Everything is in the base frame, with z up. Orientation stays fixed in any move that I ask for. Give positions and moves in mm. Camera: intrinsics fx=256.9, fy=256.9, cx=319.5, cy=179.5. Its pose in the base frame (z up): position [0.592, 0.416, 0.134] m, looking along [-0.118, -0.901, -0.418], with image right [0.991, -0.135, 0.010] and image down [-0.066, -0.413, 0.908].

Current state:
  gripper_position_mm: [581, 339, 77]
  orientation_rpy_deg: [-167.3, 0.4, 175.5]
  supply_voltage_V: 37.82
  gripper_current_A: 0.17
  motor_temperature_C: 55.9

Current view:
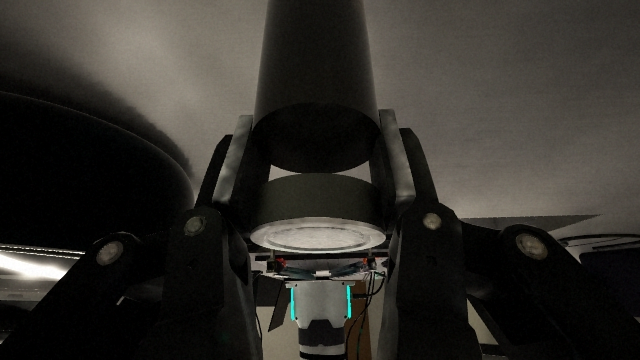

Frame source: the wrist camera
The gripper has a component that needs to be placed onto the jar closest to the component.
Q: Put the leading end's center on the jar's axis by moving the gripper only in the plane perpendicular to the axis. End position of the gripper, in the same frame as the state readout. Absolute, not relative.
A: [582, 349, 77]

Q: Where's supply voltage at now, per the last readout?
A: 37.82 V
